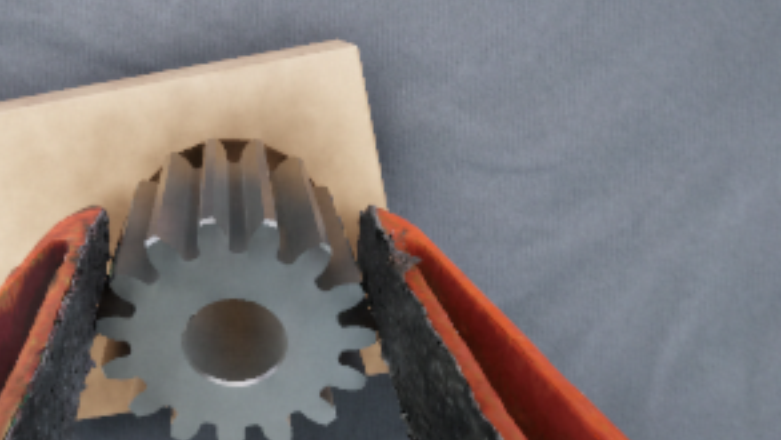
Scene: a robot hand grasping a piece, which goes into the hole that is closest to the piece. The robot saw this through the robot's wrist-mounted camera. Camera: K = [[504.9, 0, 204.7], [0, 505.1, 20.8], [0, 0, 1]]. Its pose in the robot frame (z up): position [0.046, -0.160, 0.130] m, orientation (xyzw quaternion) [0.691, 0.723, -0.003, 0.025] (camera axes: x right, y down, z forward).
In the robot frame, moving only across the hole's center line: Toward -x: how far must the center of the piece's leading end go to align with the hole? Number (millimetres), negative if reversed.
-5.6
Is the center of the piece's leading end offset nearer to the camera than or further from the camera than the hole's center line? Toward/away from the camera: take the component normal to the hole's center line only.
nearer
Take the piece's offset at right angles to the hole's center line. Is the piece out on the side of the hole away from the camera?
No
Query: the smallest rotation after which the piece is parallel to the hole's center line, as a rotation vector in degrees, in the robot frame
[1, -12, 0]
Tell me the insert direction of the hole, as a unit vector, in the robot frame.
[0.00, 0.00, -1.00]
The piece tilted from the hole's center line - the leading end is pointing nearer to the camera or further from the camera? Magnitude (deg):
12° nearer
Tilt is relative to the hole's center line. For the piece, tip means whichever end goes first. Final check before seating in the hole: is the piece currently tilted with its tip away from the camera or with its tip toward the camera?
It is tilted with its tip 12° toward the camera.
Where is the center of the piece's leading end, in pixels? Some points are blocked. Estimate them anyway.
(231, 233)
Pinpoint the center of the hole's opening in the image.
(230, 238)
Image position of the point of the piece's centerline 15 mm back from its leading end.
(232, 291)
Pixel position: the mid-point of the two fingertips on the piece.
(231, 254)
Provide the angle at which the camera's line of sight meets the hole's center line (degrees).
25
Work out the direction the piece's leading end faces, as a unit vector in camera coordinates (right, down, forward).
[0.03, -0.24, 0.97]
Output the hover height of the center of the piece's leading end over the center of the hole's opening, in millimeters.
10.1
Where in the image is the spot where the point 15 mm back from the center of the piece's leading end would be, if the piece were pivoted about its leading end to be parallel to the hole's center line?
(232, 274)
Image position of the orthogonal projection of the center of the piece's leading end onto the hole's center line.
(231, 261)
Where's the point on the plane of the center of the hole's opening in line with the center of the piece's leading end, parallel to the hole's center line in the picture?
(230, 213)
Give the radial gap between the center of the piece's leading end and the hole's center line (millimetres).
5.6
